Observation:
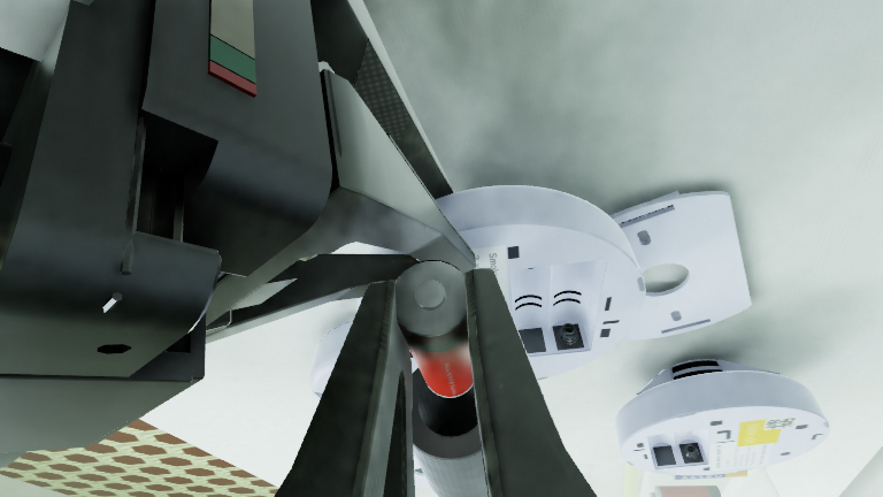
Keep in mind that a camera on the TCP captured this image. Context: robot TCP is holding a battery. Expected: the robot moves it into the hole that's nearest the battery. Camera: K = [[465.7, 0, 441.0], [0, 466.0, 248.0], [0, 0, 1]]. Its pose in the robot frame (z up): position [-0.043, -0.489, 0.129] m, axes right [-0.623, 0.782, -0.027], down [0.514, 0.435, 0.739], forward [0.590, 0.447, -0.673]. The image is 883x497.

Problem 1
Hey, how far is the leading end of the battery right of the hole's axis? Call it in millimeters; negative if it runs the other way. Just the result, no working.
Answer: 1.6
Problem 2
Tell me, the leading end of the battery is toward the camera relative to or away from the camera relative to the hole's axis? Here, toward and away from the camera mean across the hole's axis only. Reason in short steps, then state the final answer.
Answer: Leading end at (450, 370), hole at (451, 402)
Gap along the axis ≈ 8.4 mm
Pushed straight in, it lands at (453, 385)
Its miss has a component of 16.1 px away from the camera
Scale that way ≈ 3.5 px/mm
Offset = 16.1 / 3.5 = 4.6 mm
Answer: Away
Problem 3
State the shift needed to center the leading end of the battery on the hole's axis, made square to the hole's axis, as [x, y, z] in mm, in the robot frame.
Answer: [0.3, -0.3, 4.8]
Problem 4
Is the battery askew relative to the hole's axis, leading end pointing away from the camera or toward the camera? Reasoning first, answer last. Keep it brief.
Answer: Leading end at (450, 370)
50 mm back along its center line: (429, 293)
If it were straight, that would be at (418, 238)
The difference has a component of 51.0 px toward the camera
At about 4.31 px/mm, that's 51.0 / 4.31 = 11.8 mm
Its rear end leans asin(11.8 / 50) = 14° that way, so its leading end points away from the camera
Answer: Away
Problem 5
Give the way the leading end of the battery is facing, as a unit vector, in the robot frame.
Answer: [0.71, 0.67, -0.23]
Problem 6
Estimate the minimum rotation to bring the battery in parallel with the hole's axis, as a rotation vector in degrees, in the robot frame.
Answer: [10, -9, 3]
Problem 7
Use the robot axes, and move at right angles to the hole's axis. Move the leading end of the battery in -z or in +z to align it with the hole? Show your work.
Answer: Move right ≈ -1.6 mm, along [-0.70, 0.68, -0.24]
Move away from the camera ≈ -4.6 mm, along [0.17, -0.17, -0.97]
z: -1.6 × -0.24 + -4.6 × -0.97 = 4.8 mm
Answer: +z
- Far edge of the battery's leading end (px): (443, 345)
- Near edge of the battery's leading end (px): (457, 397)
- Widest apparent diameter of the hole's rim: 68 px
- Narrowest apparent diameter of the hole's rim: 64 px
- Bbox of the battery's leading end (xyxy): [423, 344, 477, 398]
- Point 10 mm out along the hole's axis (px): (447, 385)
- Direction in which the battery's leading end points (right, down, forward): [0.08, 0.48, 0.87]
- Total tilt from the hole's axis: 14 degrees
